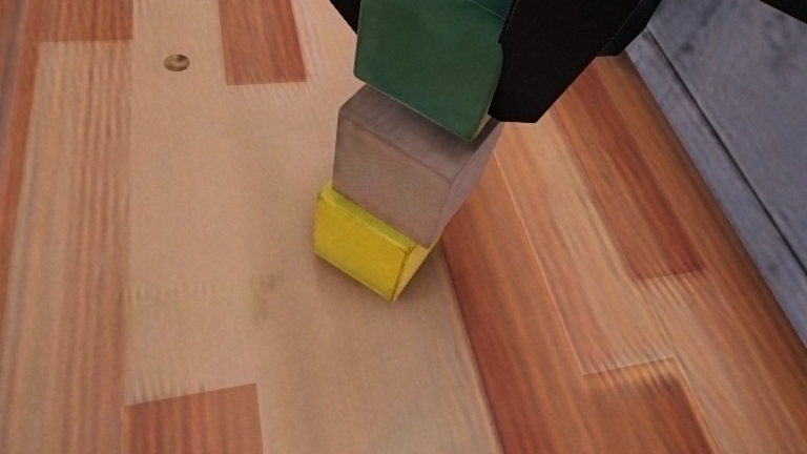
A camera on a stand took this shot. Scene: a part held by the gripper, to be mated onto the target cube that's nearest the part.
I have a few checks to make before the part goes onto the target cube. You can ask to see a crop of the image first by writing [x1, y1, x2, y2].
[250, 0, 620, 370]
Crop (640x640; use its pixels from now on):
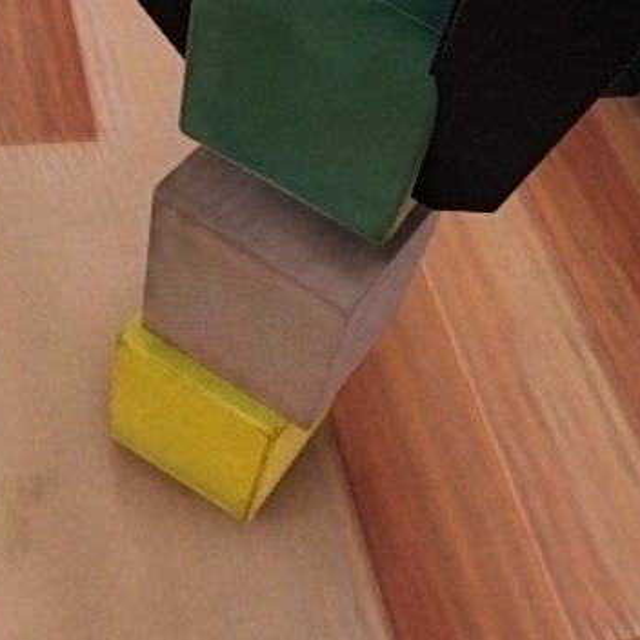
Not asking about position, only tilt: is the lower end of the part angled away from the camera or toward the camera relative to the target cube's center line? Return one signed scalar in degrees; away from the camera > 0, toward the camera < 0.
0.7
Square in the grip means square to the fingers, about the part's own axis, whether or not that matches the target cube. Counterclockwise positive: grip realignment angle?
-2.0°
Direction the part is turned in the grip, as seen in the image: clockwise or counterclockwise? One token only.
counterclockwise
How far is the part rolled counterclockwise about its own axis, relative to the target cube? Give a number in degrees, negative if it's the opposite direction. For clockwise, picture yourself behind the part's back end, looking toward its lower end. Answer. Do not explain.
1.9
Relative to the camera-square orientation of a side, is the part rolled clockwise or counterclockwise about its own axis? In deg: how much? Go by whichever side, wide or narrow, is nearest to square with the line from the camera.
clockwise, 17.8°
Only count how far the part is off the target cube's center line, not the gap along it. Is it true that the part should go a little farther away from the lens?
No
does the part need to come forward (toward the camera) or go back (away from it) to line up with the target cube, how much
forward, 2.3 mm
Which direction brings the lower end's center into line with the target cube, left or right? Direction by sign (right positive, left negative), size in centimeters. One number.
-0.09
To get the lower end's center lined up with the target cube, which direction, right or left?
left
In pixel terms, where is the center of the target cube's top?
[311, 181]
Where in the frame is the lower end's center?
[334, 123]
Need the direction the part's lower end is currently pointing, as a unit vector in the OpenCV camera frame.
[-0.16, 0.52, 0.84]
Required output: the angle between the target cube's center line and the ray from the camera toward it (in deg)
46.0°
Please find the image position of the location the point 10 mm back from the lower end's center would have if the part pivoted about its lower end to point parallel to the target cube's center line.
[352, 58]
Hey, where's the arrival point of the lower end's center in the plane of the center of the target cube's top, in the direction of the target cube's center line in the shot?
[321, 171]
